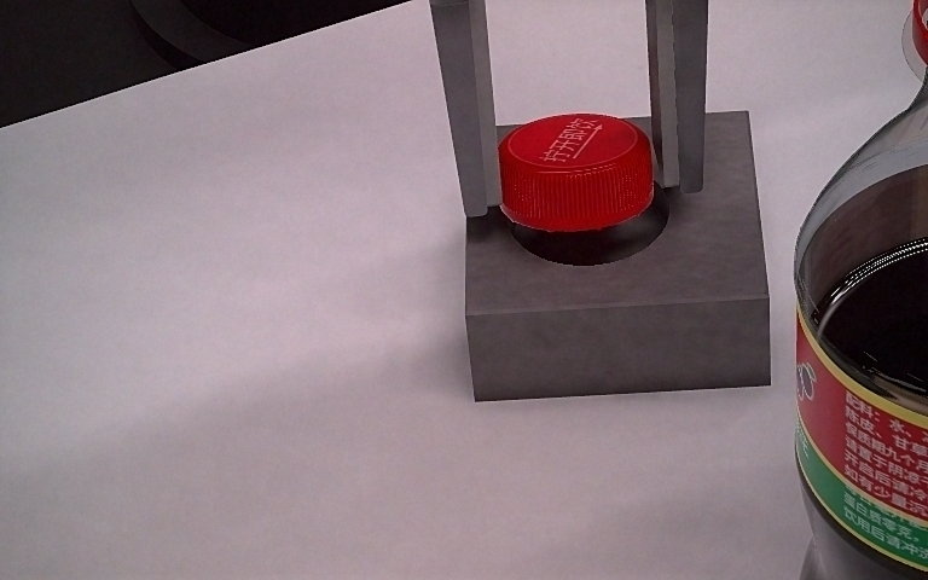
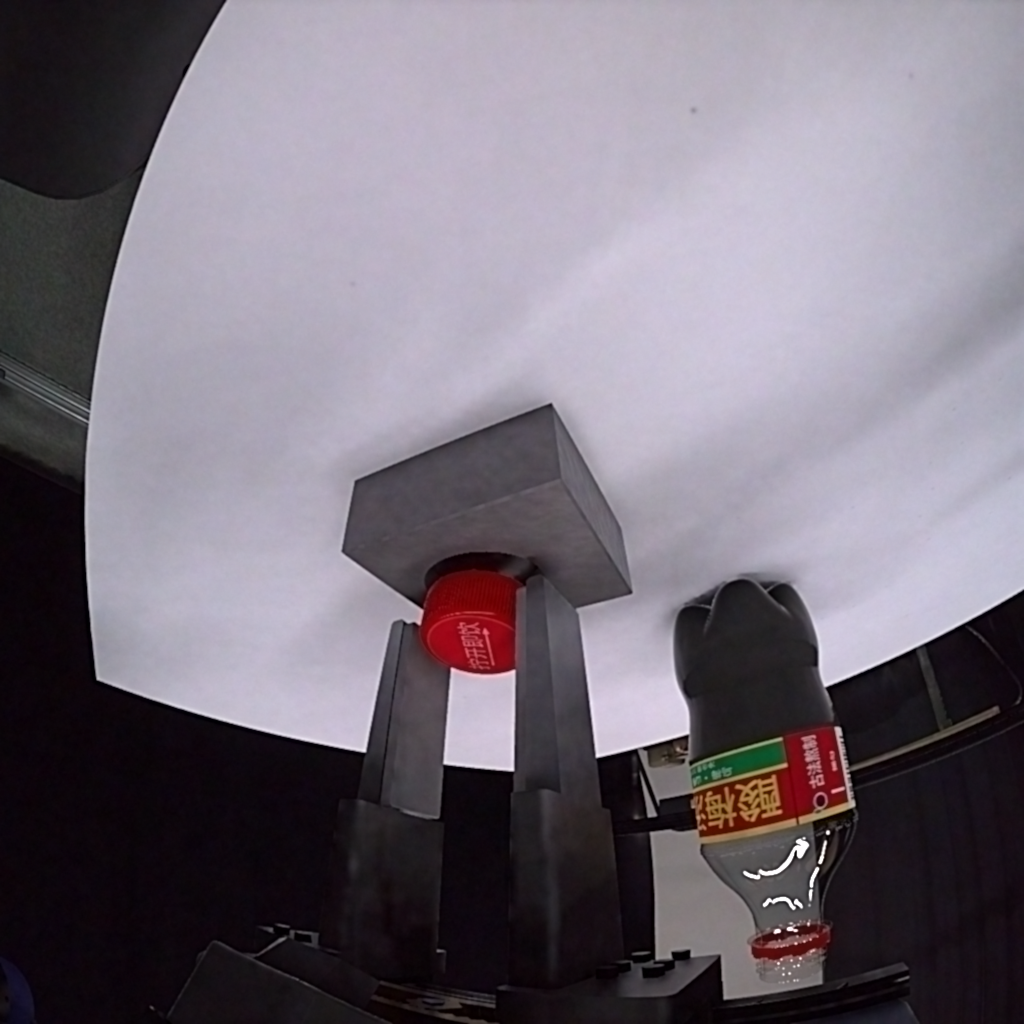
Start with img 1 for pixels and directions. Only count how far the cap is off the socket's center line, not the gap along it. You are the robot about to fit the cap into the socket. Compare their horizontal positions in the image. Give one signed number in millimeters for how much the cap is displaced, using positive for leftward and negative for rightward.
+2.0 mm
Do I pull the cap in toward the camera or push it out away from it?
Push it out away from the camera, 2.6 mm.
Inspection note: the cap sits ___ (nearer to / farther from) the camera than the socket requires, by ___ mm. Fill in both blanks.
Nearer to, 2.6 mm
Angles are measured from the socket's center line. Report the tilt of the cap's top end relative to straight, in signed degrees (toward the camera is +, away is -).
-15°
